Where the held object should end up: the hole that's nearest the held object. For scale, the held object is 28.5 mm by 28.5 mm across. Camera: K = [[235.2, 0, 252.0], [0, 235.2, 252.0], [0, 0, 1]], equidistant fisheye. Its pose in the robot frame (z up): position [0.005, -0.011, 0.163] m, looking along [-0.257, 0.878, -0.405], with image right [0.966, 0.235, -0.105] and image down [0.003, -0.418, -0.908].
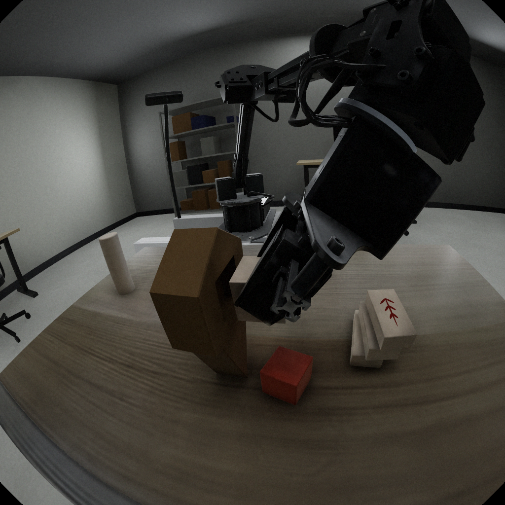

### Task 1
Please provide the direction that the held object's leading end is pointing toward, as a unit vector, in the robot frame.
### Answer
[-1.00, 0.01, -0.02]
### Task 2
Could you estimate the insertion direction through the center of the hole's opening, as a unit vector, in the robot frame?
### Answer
[-1.00, 0.00, 0.00]
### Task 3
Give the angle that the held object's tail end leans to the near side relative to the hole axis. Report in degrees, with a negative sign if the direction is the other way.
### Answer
1
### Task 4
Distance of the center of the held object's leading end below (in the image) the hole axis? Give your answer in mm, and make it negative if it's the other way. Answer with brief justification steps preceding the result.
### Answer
Leading end at (240, 287), hole at (229, 291)
Gap along the axis ≈ 4.8 mm
Pushed straight in, it lands at (232, 287)
Its miss has a component of 3.8 px toward the top of the picture
Scale that way ≈ 1.66 px/mm
Offset = 3.8 / 1.66 = 2.3 mm
Answer: -2.3
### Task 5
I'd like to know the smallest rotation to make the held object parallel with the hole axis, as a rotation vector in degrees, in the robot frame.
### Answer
[0, 1, 0]
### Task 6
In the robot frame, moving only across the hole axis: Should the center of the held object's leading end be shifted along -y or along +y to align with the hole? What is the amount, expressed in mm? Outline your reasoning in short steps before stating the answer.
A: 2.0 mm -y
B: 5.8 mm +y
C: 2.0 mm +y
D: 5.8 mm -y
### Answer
Move toward the bottom of the picture ≈ 2.3 mm, along [0.00, -0.56, -0.83]
Move to the far side ≈ -5.4 mm, along [0.00, 0.83, -0.56]
y: 2.3 × -0.56 + -5.4 × 0.83 = -5.8 mm
Answer: D
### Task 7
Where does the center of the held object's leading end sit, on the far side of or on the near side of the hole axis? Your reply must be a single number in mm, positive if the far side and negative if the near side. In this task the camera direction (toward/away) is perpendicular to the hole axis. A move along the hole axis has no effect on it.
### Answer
5.4
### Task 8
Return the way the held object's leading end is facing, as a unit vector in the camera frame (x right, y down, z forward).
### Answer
[-0.96, 0.01, 0.27]
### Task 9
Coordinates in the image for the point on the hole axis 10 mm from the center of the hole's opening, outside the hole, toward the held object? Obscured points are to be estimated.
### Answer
(245, 291)
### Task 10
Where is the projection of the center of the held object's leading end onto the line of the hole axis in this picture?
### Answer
(237, 291)
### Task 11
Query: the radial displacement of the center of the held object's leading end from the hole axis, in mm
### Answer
5.9 mm
